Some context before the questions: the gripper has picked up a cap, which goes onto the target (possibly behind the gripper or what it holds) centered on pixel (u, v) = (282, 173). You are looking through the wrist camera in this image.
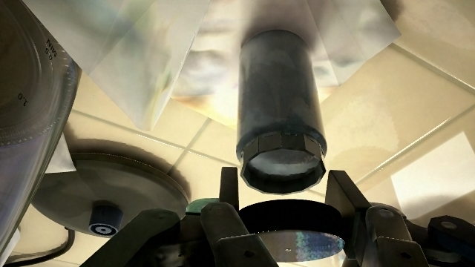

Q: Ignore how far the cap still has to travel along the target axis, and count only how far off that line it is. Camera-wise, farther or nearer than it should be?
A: Farther

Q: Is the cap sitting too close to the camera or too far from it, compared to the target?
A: Too far

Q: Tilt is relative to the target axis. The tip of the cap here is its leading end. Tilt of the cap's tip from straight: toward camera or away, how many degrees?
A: Toward, 8°
